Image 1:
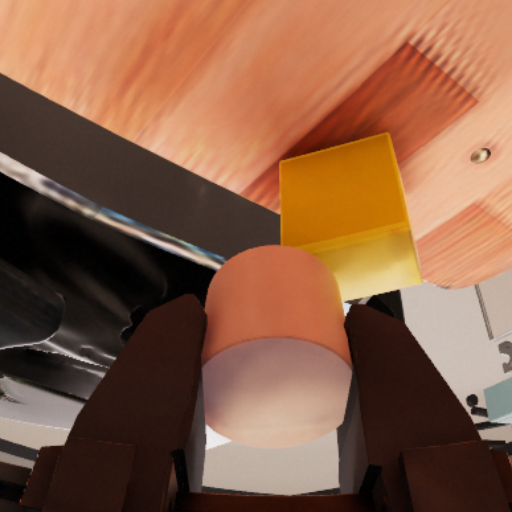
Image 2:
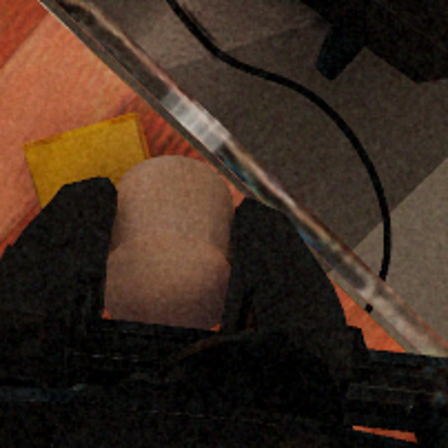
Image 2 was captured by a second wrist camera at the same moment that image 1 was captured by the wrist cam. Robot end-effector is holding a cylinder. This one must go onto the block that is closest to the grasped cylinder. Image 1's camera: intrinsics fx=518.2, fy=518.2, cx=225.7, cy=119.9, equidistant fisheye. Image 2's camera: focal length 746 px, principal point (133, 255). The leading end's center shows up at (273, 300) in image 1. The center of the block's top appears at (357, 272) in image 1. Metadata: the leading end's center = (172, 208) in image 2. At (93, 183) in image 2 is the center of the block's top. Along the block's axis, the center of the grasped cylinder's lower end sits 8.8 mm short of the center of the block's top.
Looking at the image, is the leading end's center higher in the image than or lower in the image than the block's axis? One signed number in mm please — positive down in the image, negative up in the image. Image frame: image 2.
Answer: 5.0

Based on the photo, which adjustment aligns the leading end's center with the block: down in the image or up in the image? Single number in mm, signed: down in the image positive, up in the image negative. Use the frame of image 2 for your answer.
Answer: -5.0

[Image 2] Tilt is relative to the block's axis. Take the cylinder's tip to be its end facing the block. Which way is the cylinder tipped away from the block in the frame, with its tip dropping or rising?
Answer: rising

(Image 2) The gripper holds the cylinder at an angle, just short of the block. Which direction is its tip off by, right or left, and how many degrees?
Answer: Right, 2 degrees

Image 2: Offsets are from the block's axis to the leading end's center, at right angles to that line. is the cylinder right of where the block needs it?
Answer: yes

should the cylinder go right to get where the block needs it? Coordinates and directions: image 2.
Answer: no
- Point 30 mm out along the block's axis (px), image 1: (369, 393)
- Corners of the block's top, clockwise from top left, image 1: (279, 256), (410, 225), (424, 285), (313, 309)
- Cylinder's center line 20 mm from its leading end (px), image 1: (274, 361)
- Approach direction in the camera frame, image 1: [0.05, -0.67, 0.74]
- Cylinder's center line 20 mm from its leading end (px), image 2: (168, 259)
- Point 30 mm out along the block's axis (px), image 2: (79, 196)
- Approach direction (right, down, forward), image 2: [0.04, -0.19, 0.98]
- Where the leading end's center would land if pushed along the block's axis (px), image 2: (171, 203)
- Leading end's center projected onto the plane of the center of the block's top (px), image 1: (273, 267)
